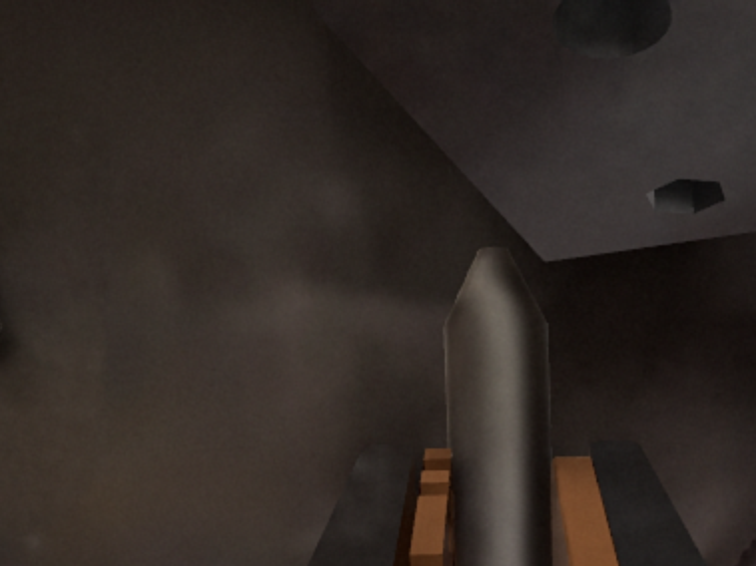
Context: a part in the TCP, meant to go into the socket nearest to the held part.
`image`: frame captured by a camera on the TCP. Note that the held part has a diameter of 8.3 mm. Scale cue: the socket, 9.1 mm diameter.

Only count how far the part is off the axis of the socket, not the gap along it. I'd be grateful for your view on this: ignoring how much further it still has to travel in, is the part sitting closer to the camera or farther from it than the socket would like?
farther

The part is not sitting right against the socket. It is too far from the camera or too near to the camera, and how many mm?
Too far from the camera, by 6 mm.

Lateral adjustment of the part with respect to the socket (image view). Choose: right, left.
Right

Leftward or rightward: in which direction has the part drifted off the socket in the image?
Leftward

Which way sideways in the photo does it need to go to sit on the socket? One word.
right

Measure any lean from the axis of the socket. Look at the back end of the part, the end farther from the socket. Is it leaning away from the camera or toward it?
Away

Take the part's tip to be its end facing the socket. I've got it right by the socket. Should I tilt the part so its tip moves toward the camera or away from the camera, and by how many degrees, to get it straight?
Tip away from the camera, 10°

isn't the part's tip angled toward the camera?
yes
